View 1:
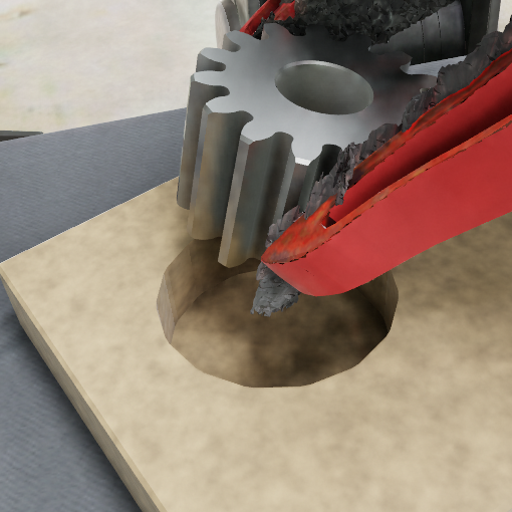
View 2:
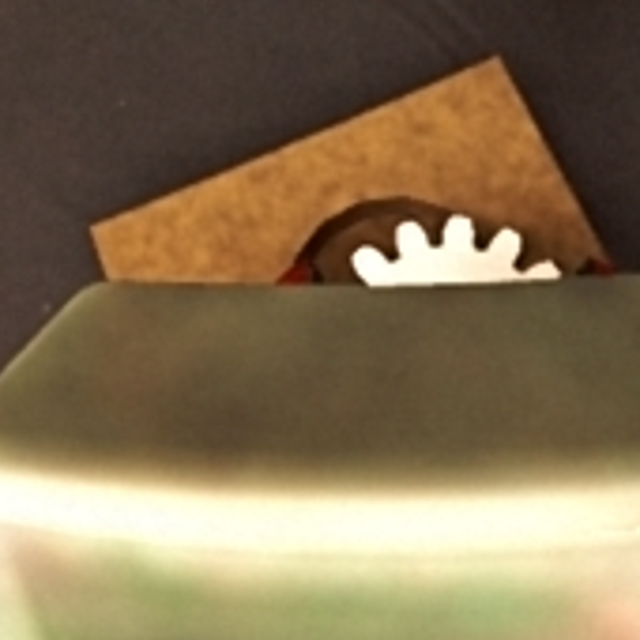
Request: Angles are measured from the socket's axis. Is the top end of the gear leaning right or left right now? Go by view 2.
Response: Left
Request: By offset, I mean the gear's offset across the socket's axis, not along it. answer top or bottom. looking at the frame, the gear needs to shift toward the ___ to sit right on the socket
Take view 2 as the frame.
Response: top
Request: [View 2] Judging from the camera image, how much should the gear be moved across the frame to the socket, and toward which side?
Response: 11 mm toward the left
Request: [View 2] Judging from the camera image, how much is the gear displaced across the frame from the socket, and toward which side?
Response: 11 mm toward the right
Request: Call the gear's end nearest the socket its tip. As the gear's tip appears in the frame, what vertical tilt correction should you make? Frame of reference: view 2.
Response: Tip tilted down
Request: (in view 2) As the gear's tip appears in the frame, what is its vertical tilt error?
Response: Tip tilted up
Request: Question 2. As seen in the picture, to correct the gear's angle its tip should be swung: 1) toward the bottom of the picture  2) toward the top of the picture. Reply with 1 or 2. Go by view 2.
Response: 1
